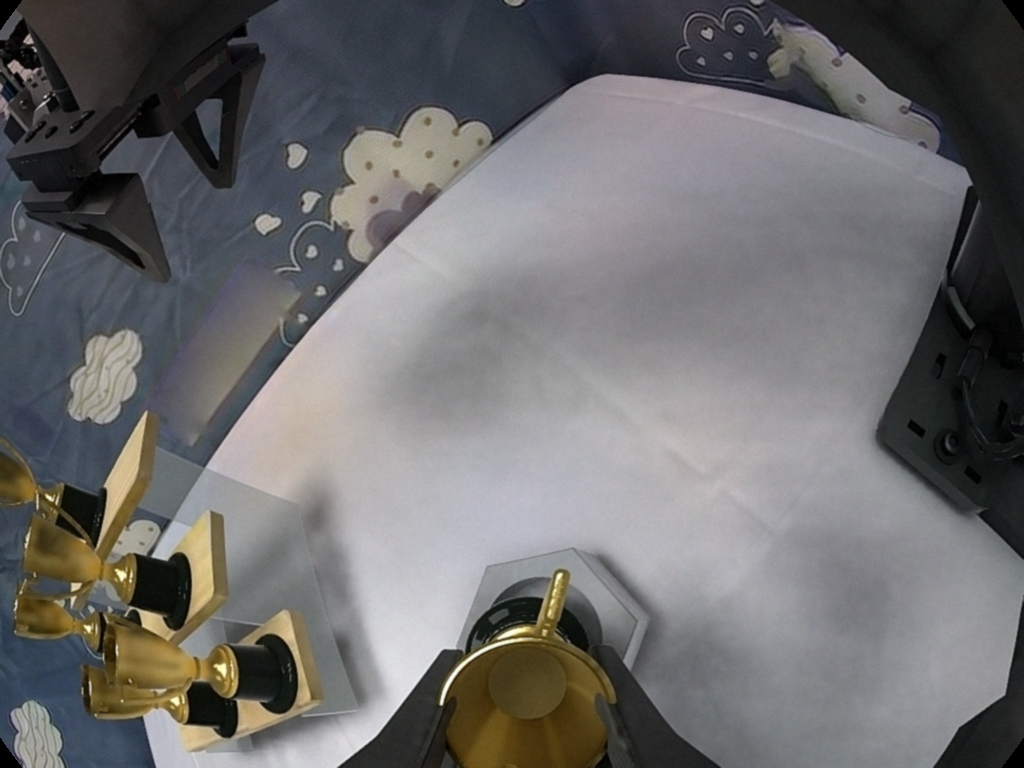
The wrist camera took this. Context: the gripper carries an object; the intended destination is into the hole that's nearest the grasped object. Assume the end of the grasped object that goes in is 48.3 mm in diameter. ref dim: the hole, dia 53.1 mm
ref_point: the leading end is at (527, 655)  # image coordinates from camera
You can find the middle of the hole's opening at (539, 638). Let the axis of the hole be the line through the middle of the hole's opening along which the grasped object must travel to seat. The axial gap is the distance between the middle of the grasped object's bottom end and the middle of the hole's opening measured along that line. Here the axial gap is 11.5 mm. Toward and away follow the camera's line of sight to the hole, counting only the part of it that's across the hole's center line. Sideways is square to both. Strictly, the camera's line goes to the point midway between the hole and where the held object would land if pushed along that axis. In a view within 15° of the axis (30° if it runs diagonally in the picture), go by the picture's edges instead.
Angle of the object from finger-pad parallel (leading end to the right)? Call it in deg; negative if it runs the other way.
1
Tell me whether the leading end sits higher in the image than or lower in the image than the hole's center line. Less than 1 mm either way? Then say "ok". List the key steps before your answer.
Leading end at (527, 655), hole at (539, 638)
Gap along the axis ≈ 11.5 mm
Pushed straight in, it lands at (539, 652)
Its miss has a component of 14.1 px toward the bottom of the picture
Scale that way ≈ 2.32 px/mm
Offset = 14.1 / 2.32 = 6.1 mm
Final answer: Lower
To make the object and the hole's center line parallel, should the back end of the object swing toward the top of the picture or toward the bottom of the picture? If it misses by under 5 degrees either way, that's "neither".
Up
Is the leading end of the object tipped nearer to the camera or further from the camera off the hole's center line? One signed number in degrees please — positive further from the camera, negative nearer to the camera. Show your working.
Leading end at (527, 655)
50 mm back along its center line: (527, 677)
If it were straight, that would be at (454, 669)
The difference has a component of 62.6 px nearer to the camera
At about 3.11 px/mm, that's 62.6 / 3.11 = 20.1 mm
Its back end leans asin(20.1 / 50) = 24° that way, so its leading end points further from the camera
Final answer: 24
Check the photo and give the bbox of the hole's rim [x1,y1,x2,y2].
[482, 576, 602, 698]
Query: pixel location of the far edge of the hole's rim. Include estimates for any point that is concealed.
(483, 648)
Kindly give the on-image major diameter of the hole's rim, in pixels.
122
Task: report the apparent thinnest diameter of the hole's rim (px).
119
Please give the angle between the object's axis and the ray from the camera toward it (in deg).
7
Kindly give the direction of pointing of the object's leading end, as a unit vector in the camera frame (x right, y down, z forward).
[0.04, 0.49, 0.87]
